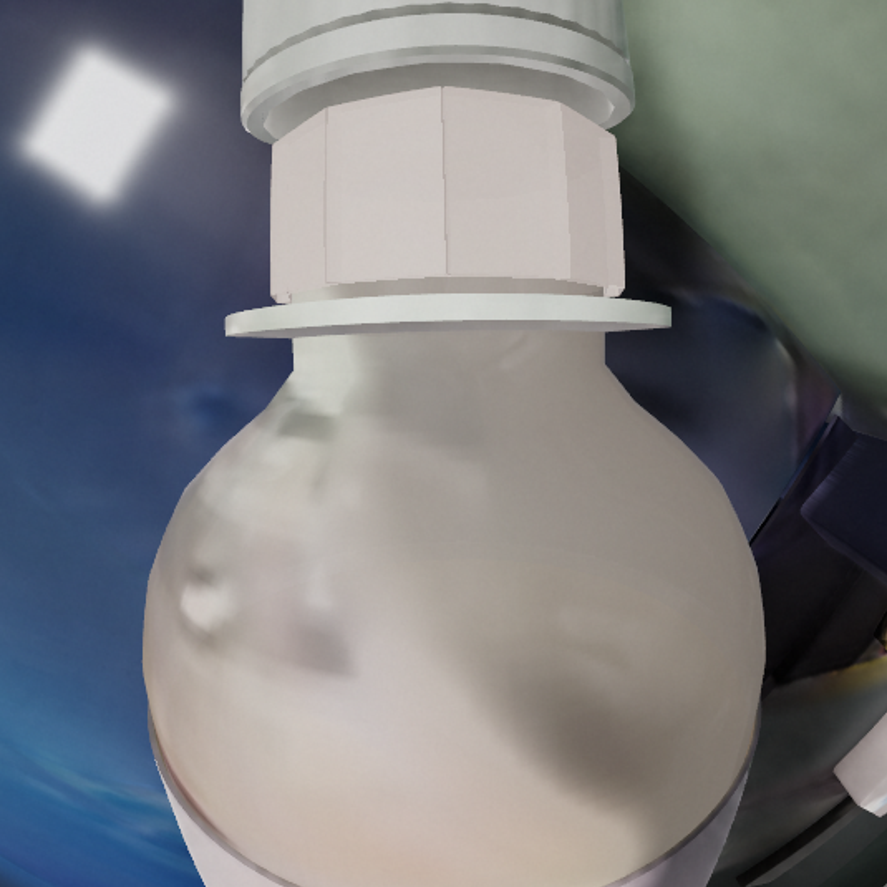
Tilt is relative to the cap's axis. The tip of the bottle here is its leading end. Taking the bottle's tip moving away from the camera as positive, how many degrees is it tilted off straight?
10°
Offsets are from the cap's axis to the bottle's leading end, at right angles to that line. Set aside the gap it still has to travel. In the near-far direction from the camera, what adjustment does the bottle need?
Move it farther from the camera.
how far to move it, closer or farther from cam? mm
farther, 2.0 mm
